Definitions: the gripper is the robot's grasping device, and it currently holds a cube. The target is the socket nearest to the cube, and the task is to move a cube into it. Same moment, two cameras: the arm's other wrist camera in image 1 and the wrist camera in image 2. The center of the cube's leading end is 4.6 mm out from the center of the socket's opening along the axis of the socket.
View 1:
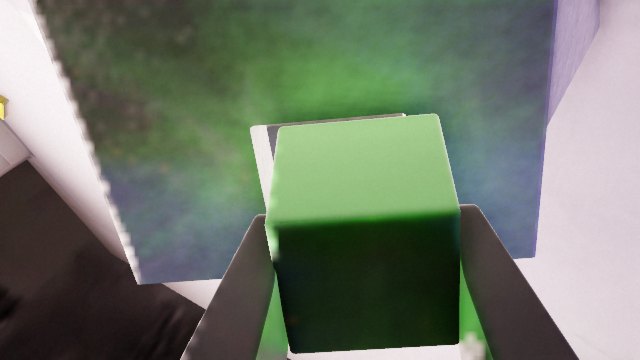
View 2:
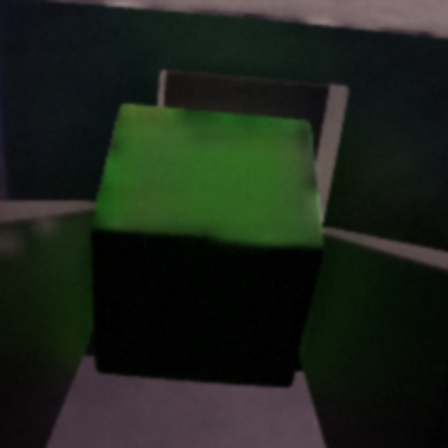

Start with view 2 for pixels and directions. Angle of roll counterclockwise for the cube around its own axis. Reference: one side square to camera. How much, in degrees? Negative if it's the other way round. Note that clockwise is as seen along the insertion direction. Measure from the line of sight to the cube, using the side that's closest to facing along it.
-1
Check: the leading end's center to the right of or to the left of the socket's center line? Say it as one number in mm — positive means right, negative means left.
-5.6
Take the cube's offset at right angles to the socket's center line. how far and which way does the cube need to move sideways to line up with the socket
5.6 mm right
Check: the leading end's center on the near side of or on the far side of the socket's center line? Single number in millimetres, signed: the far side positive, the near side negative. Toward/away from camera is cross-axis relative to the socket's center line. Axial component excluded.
2.3
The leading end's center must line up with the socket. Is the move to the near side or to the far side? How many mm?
near side, 2.3 mm
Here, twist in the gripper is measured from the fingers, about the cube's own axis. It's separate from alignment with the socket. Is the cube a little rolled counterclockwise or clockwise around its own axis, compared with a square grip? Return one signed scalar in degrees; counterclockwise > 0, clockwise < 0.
2
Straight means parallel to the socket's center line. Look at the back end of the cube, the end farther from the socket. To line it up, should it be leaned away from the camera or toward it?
Toward it
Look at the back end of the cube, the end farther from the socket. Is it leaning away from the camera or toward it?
Away
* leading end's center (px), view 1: (363, 183)
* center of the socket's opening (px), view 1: (335, 182)
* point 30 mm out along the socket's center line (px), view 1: (333, 300)
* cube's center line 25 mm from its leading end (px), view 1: (367, 279)
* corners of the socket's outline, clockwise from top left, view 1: (248, 126), (406, 112), (412, 232), (273, 242)
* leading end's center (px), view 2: (208, 185)
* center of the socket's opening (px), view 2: (245, 156)
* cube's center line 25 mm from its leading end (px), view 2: (200, 306)
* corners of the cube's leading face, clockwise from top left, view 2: (120, 100), (311, 118), (285, 257), (118, 243)
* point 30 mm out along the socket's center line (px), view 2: (247, 291)
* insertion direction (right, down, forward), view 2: [-0.03, -0.51, 0.86]
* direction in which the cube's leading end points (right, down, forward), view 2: [-0.02, -0.54, 0.84]
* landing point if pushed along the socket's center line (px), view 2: (209, 167)
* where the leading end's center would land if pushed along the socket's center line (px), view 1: (362, 168)
